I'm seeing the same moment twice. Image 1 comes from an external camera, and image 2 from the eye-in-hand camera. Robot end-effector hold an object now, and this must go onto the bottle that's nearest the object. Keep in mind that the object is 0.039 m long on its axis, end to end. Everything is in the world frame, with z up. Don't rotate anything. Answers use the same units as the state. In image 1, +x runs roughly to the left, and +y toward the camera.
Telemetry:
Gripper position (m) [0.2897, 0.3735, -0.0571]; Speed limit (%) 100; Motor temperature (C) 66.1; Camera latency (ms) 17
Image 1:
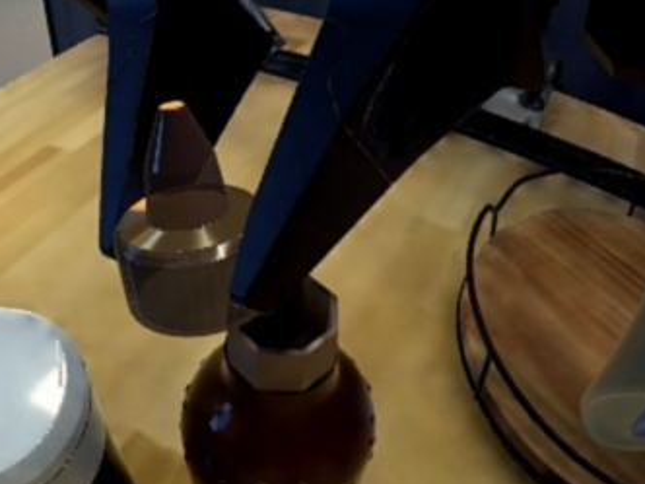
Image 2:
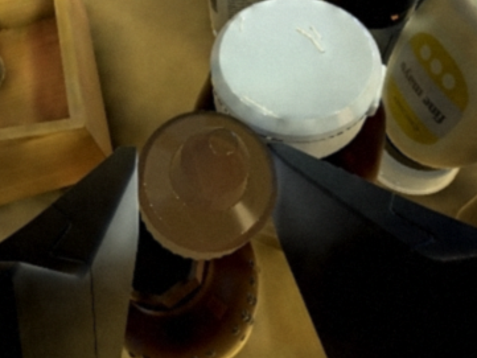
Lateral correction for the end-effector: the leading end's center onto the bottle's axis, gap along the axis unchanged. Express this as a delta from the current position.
[-0.0166, -0.0001, 0.0000]
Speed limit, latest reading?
100%
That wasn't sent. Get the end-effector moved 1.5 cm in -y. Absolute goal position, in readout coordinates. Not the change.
[0.2897, 0.3585, -0.0571]
